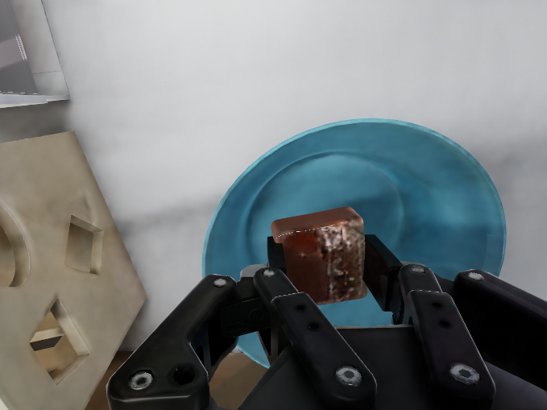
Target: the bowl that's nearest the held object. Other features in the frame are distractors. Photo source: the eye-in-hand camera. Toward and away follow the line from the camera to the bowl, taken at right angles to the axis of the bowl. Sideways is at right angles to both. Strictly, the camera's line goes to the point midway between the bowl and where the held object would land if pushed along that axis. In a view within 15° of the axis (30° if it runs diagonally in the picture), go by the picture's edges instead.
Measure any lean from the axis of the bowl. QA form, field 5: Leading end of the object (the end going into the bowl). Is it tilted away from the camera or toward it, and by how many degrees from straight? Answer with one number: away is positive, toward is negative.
3°
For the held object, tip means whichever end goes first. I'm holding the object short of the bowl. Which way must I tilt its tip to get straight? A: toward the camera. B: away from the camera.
A
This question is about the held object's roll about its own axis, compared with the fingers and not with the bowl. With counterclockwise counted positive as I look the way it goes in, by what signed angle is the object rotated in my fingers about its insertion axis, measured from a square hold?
9°
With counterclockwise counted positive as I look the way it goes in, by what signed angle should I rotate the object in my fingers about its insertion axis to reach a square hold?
-9°
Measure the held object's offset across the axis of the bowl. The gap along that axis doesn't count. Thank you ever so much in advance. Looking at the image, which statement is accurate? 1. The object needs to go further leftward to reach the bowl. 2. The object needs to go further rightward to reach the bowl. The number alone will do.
2
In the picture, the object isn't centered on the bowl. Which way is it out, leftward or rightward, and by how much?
Leftward, 13.0 mm
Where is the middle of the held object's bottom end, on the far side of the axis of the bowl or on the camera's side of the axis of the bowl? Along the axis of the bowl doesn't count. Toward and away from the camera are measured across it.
Camera's side
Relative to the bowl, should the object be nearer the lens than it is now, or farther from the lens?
Farther
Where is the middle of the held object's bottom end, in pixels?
[314, 252]
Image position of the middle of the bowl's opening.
[350, 273]
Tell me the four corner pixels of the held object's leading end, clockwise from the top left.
[266, 219], [352, 204], [359, 284], [280, 297]
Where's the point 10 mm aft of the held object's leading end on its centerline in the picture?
[318, 260]
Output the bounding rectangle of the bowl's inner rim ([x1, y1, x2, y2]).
[206, 123, 501, 382]
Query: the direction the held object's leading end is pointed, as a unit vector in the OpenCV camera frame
[0.01, -0.32, 0.95]
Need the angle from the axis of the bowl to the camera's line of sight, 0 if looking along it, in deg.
33
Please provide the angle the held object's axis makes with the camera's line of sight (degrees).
24
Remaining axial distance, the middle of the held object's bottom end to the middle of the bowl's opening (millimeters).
13.3 mm
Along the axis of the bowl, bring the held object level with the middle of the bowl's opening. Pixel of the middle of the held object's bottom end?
[311, 242]
